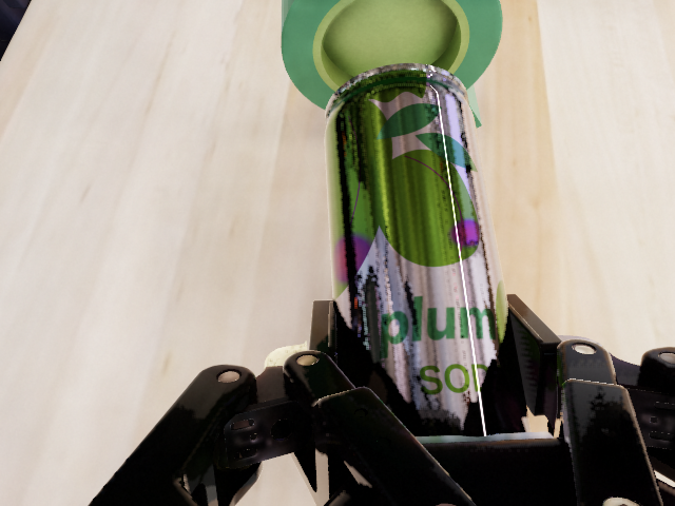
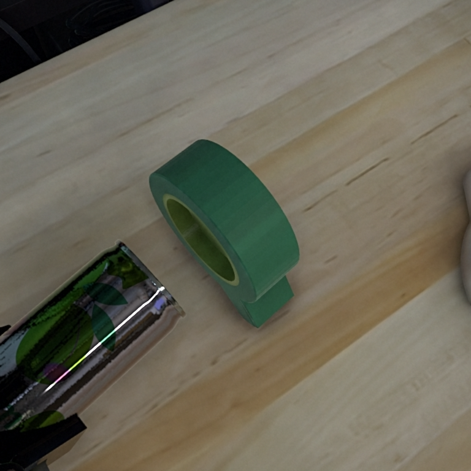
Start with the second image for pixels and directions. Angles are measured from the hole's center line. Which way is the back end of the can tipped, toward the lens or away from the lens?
Away from the lens

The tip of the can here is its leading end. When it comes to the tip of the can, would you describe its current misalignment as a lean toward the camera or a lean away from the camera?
Toward

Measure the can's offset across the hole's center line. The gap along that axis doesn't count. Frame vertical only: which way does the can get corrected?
Toward the bottom

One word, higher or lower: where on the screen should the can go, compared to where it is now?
lower

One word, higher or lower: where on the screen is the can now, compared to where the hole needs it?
higher

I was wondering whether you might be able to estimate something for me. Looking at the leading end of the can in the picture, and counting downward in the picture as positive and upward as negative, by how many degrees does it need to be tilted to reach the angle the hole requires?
+2°

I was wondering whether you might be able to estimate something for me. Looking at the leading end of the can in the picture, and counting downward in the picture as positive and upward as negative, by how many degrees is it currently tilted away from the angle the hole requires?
-2°
